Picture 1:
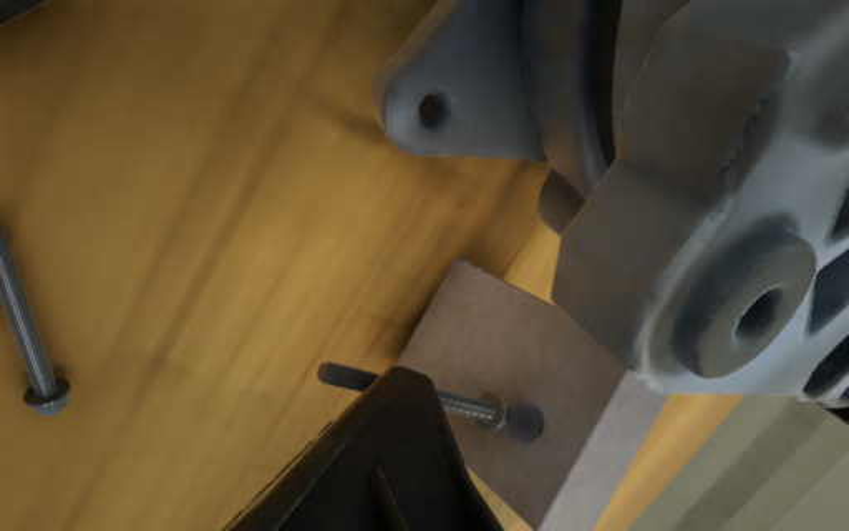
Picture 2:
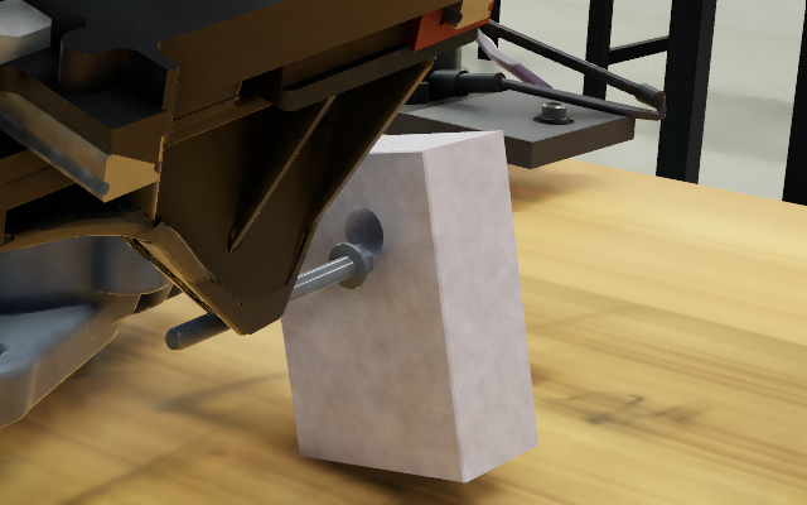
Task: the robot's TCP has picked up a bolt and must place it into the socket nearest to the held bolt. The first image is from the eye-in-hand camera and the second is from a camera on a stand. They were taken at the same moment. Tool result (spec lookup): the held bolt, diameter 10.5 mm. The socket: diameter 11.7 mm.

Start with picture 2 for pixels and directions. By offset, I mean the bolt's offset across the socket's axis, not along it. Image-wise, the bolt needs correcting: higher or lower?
Higher
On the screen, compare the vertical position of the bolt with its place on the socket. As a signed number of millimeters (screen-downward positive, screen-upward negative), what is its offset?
+5.7 mm
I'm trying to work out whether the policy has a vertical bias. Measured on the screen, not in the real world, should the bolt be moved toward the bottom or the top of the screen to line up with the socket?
Top
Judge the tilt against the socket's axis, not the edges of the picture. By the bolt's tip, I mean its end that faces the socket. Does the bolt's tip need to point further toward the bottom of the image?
Yes
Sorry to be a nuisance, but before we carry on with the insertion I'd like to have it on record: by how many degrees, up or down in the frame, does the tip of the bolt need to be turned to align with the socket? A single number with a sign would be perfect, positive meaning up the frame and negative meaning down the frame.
-4°
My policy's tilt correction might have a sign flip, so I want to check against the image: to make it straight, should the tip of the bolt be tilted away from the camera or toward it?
The tip should be tilted toward the camera.
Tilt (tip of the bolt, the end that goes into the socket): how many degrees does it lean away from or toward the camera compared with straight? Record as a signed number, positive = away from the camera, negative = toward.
3°
